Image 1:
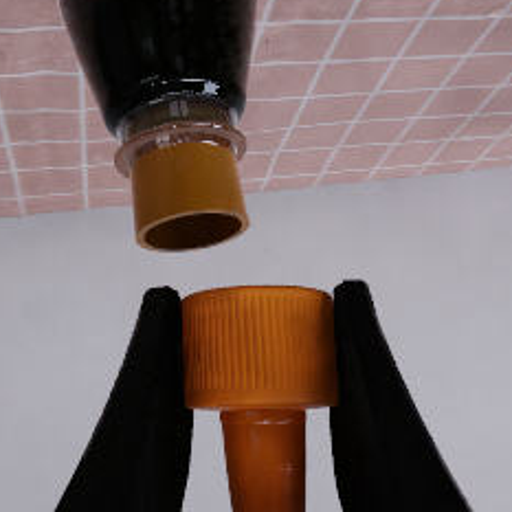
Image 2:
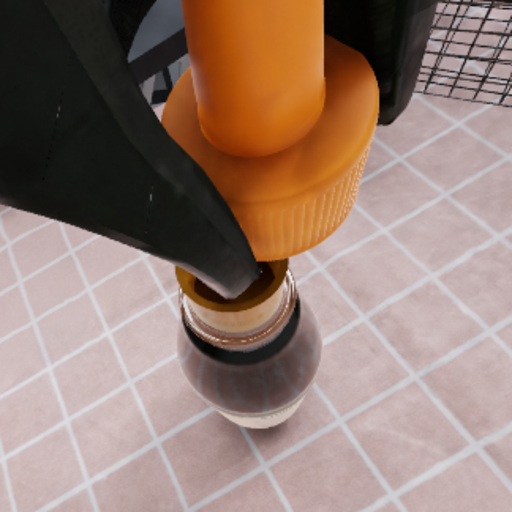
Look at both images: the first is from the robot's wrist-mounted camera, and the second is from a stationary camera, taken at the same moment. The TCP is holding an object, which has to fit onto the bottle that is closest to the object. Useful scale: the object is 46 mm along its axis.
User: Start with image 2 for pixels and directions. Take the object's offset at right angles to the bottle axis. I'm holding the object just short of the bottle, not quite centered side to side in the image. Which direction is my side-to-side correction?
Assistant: Leftward.
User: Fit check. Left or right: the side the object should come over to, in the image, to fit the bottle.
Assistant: Left
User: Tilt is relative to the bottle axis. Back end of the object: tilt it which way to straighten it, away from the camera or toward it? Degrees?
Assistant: Away from the camera, 7.6°
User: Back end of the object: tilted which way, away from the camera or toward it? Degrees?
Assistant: Toward the camera, 7.6°
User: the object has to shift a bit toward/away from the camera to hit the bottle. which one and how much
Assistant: toward, 6.5 mm
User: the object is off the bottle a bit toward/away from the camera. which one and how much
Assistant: away, 6.5 mm
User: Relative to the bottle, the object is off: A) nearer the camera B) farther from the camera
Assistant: B
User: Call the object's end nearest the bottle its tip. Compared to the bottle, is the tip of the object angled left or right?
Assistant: Right.
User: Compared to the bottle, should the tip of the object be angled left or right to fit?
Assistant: Left.
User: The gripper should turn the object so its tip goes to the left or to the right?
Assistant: So the tip goes to the left.
